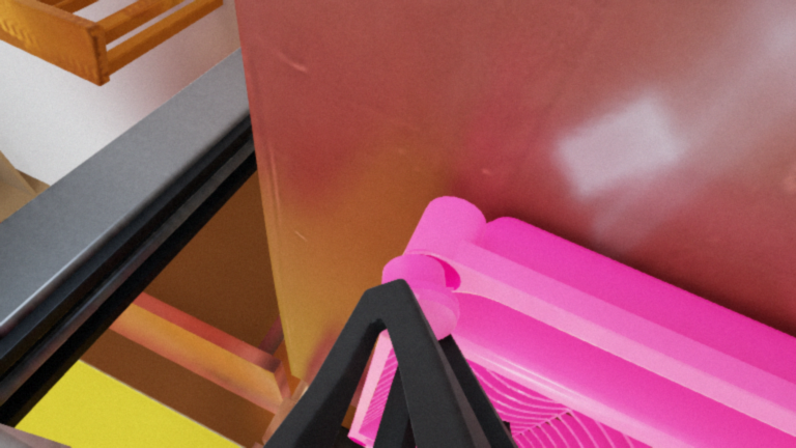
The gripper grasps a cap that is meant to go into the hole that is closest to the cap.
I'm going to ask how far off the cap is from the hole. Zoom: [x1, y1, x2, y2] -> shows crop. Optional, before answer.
[340, 180, 500, 340]
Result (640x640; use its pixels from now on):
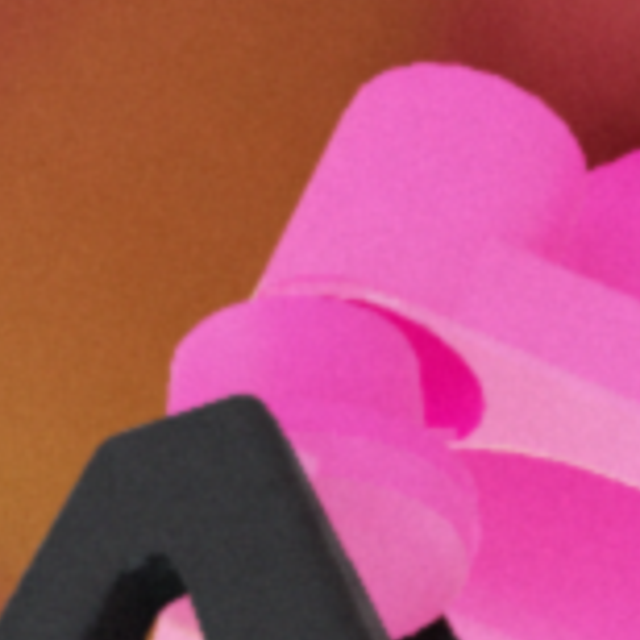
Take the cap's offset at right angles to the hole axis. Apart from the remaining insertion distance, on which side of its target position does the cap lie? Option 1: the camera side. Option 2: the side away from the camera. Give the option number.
1
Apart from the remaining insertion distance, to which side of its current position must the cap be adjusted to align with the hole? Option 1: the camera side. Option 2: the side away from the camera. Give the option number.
2
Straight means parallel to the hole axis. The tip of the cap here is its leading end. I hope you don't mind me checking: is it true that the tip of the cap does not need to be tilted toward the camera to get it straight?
No
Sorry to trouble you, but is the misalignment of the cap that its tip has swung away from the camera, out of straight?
Yes
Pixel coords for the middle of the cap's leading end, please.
[294, 376]
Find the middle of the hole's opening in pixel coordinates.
[369, 374]
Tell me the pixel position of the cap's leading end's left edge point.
[172, 357]
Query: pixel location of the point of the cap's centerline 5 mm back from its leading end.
[295, 421]
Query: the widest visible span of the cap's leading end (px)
248
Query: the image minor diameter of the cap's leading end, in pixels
154
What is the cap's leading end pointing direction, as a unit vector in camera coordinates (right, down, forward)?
[0.01, -0.70, 0.71]
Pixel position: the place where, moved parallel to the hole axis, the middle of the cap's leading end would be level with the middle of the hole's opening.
[341, 274]
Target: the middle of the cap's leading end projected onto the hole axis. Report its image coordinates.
[326, 473]
